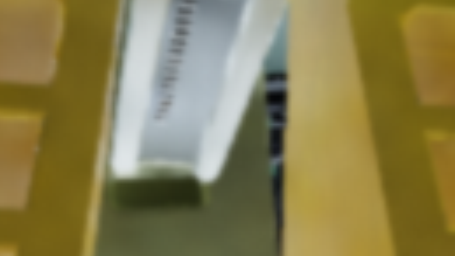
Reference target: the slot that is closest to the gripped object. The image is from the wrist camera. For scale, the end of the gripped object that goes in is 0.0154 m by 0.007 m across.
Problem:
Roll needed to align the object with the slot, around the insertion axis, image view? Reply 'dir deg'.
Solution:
ccw 8
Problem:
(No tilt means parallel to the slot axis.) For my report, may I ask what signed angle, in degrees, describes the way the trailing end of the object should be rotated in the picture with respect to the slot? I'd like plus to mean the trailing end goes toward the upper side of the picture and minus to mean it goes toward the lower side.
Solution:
-6°
